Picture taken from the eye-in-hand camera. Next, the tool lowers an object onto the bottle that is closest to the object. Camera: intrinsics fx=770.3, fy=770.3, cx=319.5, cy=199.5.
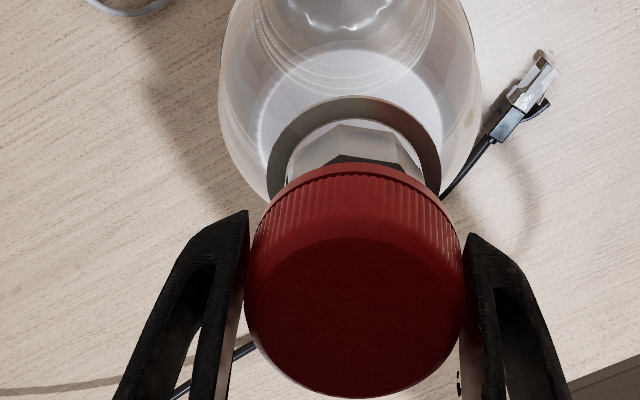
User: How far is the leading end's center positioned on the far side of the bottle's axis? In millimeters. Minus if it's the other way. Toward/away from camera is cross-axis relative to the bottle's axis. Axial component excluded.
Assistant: -3.3
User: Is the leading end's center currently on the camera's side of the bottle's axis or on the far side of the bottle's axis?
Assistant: camera's side
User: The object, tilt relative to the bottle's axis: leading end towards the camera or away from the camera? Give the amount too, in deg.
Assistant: 0°
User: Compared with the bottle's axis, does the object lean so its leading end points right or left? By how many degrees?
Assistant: 3° right
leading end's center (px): (355, 253)
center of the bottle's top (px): (356, 221)
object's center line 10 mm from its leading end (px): (354, 291)
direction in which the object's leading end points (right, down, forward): [0.07, -0.47, 0.88]
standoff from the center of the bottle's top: 15.9 mm
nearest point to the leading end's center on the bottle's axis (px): (359, 272)
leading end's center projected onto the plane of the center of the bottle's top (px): (353, 204)
